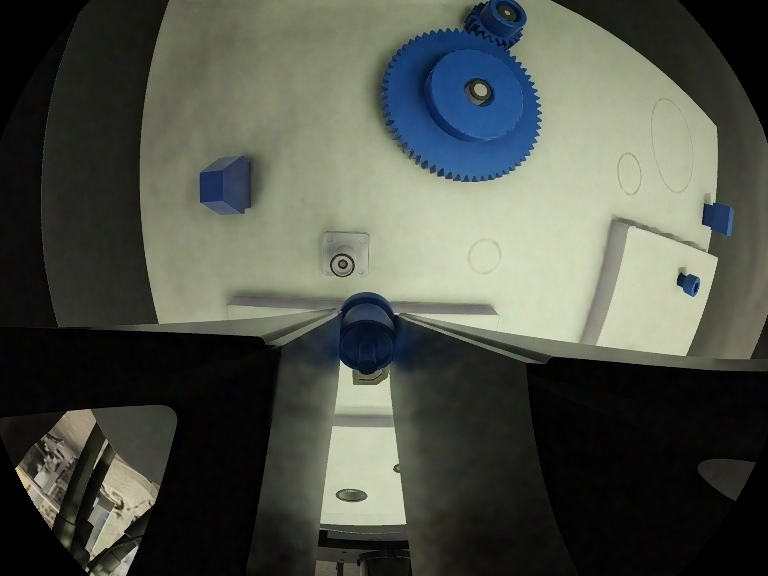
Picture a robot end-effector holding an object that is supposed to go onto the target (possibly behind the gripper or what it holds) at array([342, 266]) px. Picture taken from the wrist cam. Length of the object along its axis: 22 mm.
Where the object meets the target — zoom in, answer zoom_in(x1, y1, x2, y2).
zoom_in(260, 240, 450, 430)
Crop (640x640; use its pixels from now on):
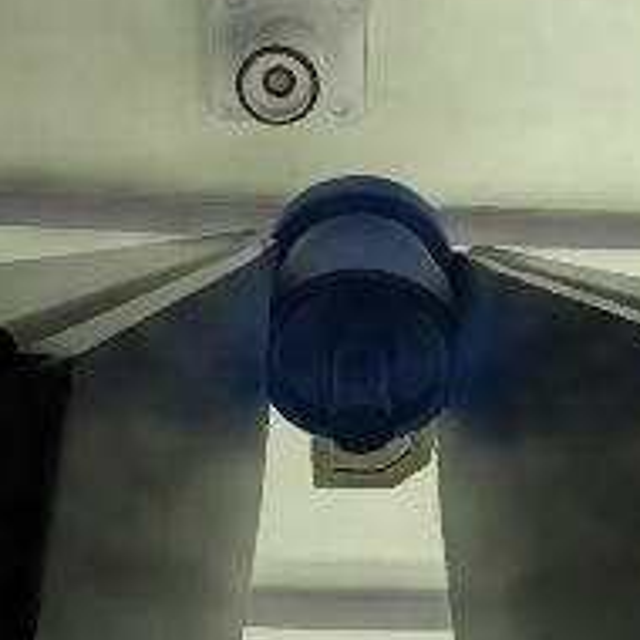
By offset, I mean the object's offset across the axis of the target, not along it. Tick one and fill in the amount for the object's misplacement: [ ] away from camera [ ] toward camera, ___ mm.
Away from camera, 6.0 mm
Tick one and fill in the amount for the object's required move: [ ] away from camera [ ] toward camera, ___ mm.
Toward camera, 6.0 mm
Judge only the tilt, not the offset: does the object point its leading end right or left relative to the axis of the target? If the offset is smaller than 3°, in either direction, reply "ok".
ok
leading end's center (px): [358, 259]
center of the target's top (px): [277, 87]
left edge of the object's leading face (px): [264, 248]
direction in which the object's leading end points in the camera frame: [-0.06, -0.35, 0.94]
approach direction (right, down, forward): [-0.06, -0.35, 0.94]
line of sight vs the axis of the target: 16°
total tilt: 0°
